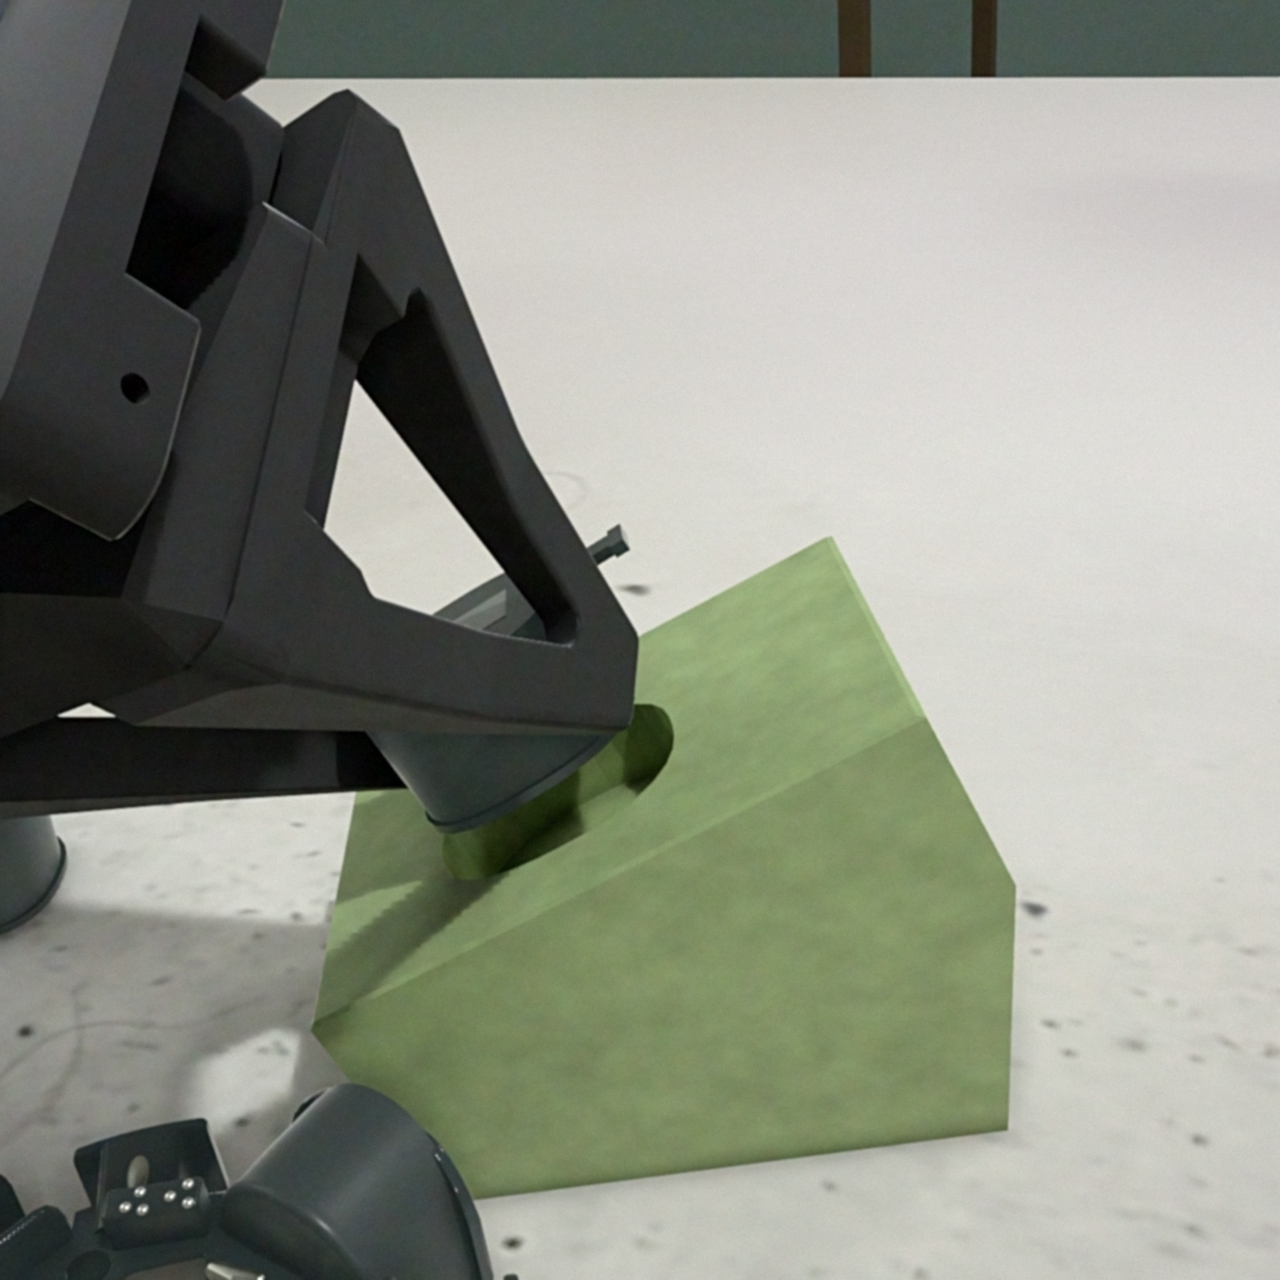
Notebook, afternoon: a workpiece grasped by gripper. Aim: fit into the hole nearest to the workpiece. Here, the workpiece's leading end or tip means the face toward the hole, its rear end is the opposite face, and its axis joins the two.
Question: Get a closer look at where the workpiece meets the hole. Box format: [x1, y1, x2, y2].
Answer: [350, 580, 730, 960]
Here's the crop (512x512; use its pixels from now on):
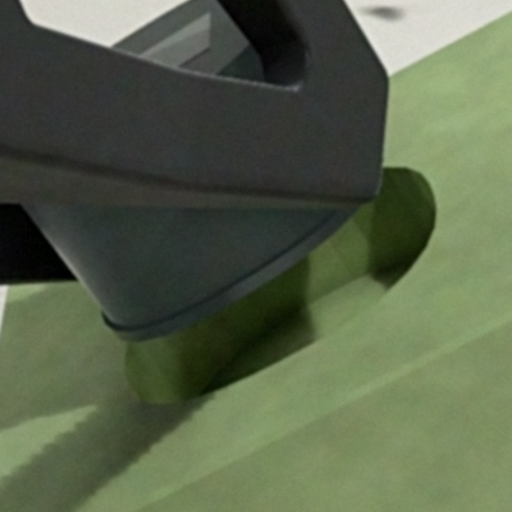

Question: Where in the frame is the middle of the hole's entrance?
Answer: (278, 280)

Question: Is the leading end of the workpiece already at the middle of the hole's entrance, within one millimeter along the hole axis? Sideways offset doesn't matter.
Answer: No

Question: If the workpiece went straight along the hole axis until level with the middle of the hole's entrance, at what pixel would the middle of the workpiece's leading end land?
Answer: (278, 280)

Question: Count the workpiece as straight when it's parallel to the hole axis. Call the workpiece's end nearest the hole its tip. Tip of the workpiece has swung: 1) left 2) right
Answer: 2

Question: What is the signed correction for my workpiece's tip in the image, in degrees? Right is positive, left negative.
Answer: -2°

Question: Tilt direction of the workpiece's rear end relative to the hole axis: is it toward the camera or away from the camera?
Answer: Away

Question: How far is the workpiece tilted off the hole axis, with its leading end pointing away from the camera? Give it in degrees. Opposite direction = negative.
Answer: -2
